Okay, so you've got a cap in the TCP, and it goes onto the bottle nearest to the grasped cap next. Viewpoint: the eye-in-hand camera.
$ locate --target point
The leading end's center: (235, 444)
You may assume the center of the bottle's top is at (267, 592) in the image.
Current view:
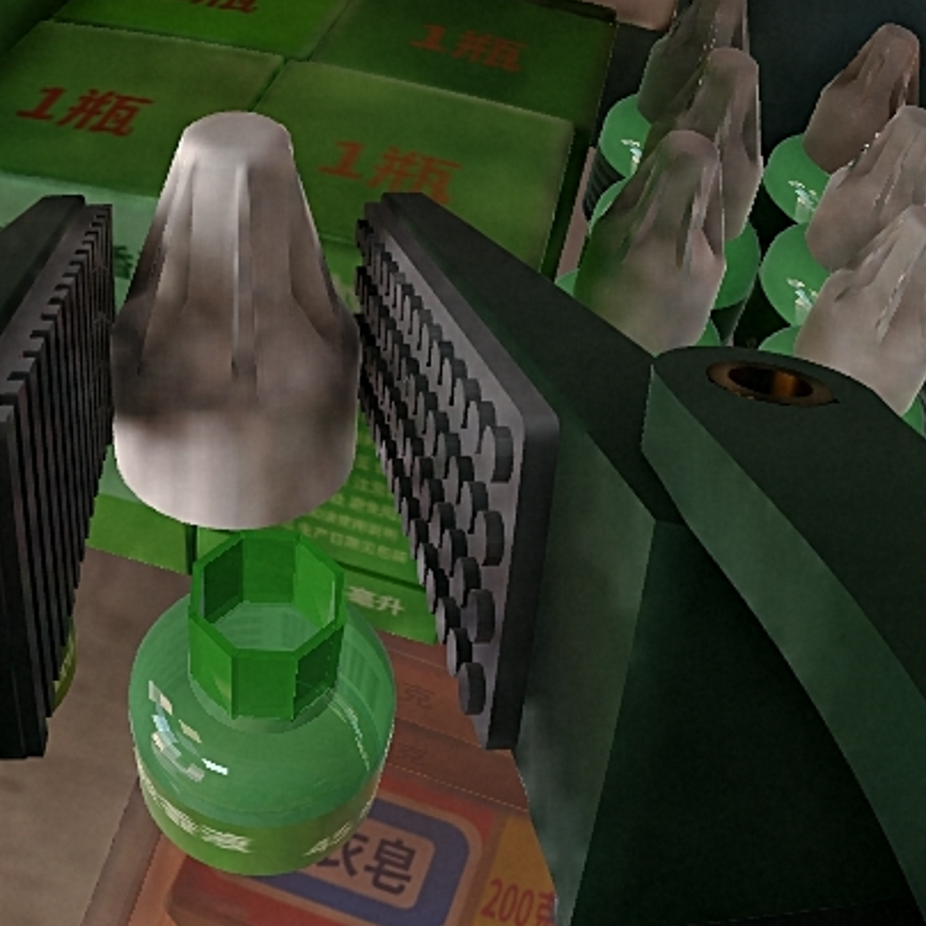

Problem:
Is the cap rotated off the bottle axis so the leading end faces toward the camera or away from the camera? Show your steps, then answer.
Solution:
If it were straight, the cap would be seen about 42° from end-on
It's seen about 48° from end-on
Its top leans 48 - 42 = 6° away from the camera, so its leading end points toward the camera
Answer: Toward
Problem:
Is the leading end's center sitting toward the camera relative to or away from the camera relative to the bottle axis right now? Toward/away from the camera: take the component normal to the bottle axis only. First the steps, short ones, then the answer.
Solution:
Leading end at (235, 444), bottle at (267, 592)
Gap along the axis ≈ 25.8 mm
Pushed straight on, it lands at (234, 575)
Its miss has a component of 15.9 px away from the camera
Scale that way ≈ 6.33 px/mm
Offset = 15.9 / 6.33 = 2.5 mm
Answer: Away
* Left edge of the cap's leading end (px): (115, 442)
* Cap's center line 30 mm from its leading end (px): (235, 214)
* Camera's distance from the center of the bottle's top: 14.7 cm
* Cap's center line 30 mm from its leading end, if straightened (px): (237, 233)
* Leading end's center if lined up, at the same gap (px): (274, 462)
